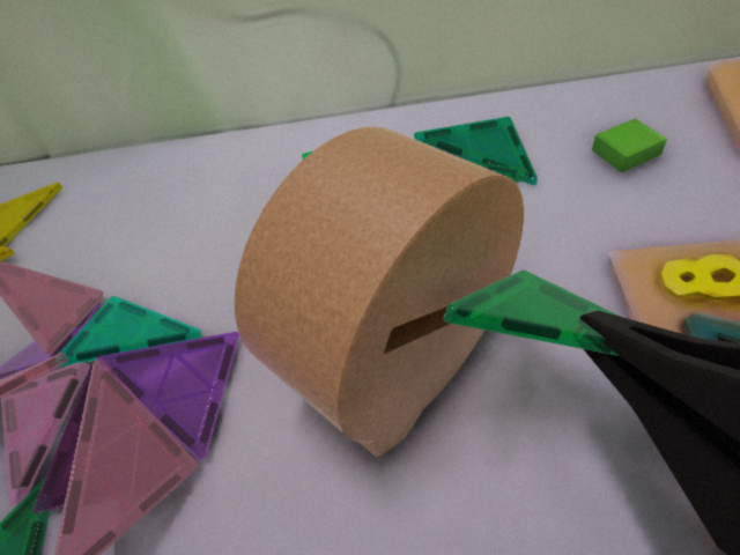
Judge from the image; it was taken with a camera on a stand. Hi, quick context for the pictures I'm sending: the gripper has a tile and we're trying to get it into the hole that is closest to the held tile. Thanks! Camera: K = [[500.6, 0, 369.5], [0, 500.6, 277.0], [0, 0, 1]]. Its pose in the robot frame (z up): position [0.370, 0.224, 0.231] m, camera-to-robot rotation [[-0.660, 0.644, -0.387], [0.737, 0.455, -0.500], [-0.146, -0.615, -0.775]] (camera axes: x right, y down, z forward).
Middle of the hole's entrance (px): [444, 317]
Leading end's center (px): [488, 290]
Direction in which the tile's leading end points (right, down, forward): [-0.77, -0.45, 0.46]
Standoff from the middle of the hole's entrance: 13.1 mm
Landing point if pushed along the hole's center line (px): [458, 274]
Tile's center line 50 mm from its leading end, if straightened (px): [623, 364]

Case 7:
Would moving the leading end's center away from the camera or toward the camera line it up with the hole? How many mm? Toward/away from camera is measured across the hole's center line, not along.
Away, 10.3 mm

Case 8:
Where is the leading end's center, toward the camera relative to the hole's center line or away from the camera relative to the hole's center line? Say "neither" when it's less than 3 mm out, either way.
Toward

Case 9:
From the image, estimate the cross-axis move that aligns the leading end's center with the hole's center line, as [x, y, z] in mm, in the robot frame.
[9.9, 0.0, -17.6]

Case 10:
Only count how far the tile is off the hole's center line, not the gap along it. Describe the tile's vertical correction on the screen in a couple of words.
Move it down

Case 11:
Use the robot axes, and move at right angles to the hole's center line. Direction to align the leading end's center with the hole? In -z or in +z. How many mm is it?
-z, 17.6 mm

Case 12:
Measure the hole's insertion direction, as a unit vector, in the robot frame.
[0.00, -1.00, 0.00]

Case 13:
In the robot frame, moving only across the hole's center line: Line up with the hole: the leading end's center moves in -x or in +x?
+x

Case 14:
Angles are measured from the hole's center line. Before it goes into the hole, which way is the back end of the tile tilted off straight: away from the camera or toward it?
The back end is tilted 3° away from the camera.

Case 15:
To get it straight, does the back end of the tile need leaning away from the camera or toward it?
Toward the camera
